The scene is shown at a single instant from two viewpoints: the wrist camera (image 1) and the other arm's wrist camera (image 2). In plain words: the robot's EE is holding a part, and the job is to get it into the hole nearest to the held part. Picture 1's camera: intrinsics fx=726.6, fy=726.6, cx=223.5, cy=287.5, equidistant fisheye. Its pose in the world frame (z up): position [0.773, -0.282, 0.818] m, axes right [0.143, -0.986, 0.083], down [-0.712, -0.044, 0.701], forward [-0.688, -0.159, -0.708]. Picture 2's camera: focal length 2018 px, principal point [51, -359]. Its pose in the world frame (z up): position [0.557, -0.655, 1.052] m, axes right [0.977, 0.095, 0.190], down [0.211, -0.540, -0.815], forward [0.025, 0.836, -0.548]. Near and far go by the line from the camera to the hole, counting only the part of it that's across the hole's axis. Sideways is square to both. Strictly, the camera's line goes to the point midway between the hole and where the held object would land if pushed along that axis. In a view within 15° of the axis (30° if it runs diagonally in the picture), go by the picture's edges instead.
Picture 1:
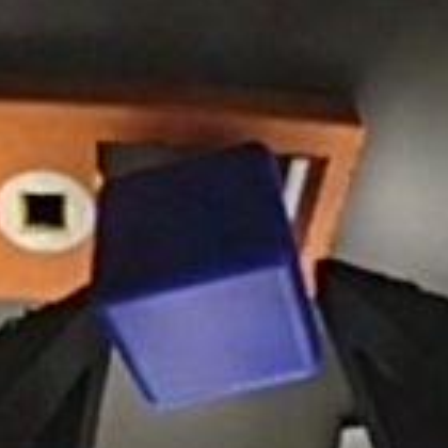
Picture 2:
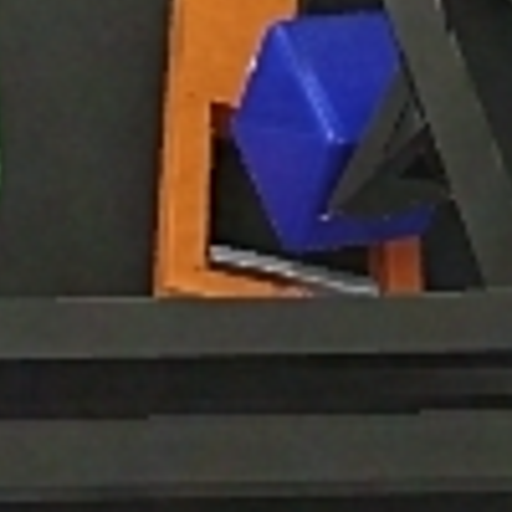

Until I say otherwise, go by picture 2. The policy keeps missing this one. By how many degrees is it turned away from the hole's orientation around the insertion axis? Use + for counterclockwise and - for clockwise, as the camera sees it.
22°
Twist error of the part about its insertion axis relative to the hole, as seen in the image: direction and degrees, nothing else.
counterclockwise 22°
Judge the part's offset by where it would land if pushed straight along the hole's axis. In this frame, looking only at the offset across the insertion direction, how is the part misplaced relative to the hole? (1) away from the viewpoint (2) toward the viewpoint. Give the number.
1
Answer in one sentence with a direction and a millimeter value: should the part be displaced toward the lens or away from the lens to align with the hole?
It should be displaced 3.1 mm toward the lens.
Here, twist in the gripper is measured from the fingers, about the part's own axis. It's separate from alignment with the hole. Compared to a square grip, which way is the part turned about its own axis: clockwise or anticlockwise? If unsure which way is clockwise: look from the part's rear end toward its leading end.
anticlockwise
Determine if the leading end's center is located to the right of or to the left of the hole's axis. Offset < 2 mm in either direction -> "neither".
right
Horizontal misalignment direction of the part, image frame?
right
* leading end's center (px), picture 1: [201, 216]
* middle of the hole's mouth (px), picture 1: [203, 221]
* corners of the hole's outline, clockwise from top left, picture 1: [96, 139], [329, 156], [291, 289], [91, 280]
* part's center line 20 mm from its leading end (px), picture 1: [206, 272]
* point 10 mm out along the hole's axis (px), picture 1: [205, 247]
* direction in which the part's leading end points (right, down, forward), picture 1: [-0.09, -0.69, 0.72]
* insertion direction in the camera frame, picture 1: [-0.08, -0.70, 0.71]
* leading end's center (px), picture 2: [323, 184]
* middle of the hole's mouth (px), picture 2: [296, 198]
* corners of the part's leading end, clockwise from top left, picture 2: [227, 130], [359, 118], [423, 240], [284, 257]
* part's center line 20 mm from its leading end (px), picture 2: [346, 129]
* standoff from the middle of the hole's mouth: 5.2 mm
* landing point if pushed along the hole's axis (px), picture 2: [318, 198]
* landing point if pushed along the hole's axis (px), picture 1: [199, 203]
